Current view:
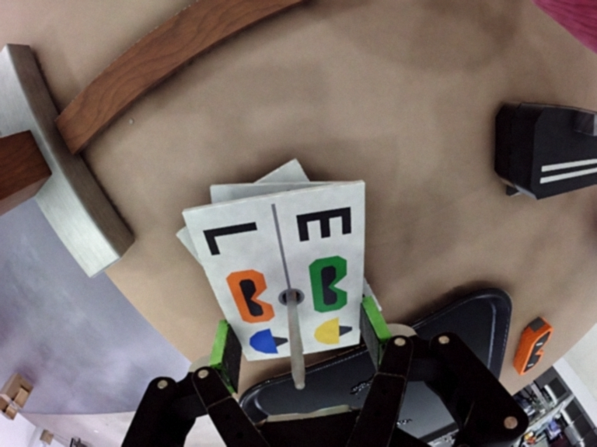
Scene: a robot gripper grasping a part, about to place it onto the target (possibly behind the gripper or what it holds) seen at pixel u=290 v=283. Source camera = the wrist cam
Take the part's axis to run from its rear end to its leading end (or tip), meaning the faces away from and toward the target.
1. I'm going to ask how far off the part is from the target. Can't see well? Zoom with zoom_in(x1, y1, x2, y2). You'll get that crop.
zoom_in(70, 50, 410, 390)
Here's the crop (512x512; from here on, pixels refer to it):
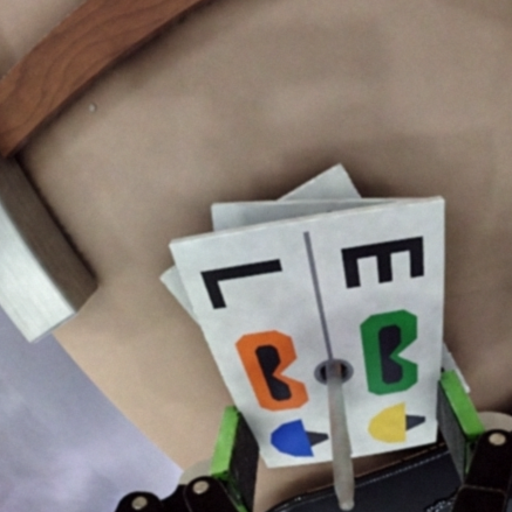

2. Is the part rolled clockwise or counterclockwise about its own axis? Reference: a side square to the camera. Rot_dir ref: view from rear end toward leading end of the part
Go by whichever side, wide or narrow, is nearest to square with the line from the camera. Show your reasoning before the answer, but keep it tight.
Across its leading end, its midline runs from (227, 379) to (439, 346)
Square to the camera, that would run from (226, 376) to (438, 350)
So it's rolled about 3° counterclockwise
So: counterclockwise

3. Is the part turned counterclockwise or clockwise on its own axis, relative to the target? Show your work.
Across its leading end, its midline runs from (227, 379) to (439, 346)
Matched to the target, that would run from (224, 370) to (437, 356)
So it's rolled about 8° counterclockwise
So: counterclockwise

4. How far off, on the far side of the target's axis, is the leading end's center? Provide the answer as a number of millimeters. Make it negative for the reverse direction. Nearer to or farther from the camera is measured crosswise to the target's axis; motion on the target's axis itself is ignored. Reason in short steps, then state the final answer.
Leading end at (332, 365), target at (331, 350)
Gap along the axis ≈ 12.2 mm
Pushed straight on, it lands at (331, 344)
Its miss has a component of 6.5 px toward the camera
Scale that way ≈ 2.23 px/mm
Offset = 6.5 / 2.23 = 2.9 mm
So: -2.9

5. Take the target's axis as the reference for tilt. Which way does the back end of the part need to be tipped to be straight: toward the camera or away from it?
The back end needs to be tipped toward the camera.

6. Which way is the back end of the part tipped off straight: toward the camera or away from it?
The back end is tipped away from the camera.

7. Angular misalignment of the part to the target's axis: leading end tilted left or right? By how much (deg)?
1° left
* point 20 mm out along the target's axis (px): (335, 387)
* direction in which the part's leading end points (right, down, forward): [-0.11, -0.52, 0.85]
